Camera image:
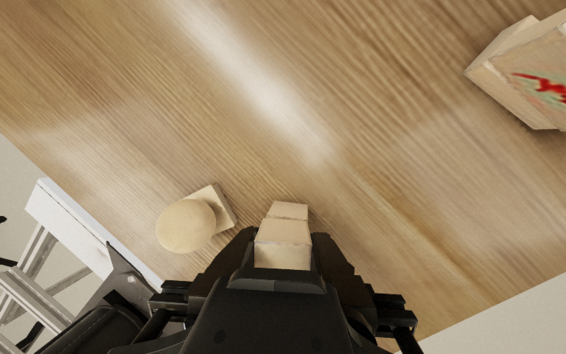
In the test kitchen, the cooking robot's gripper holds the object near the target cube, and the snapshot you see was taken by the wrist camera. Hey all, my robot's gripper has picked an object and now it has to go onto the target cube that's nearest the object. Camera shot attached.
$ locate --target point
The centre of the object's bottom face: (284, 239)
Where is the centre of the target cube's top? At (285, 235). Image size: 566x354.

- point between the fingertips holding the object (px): (284, 243)
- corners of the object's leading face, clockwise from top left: (263, 217), (308, 220), (305, 261), (261, 257)
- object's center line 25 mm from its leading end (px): (282, 263)
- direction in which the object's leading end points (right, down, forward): [0.05, -0.15, 0.99]
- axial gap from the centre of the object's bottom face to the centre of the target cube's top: 5.4 mm
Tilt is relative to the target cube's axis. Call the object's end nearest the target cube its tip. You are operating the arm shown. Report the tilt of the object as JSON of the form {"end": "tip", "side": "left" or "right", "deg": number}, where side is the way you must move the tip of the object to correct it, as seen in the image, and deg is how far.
{"end": "tip", "side": "right", "deg": 5}
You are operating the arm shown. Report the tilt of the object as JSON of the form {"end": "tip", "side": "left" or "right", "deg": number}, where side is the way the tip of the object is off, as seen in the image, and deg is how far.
{"end": "tip", "side": "left", "deg": 5}
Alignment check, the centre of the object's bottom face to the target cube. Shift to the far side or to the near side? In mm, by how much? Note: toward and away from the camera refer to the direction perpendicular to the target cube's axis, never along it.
near side, 0.4 mm
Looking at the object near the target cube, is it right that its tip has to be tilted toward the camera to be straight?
Yes
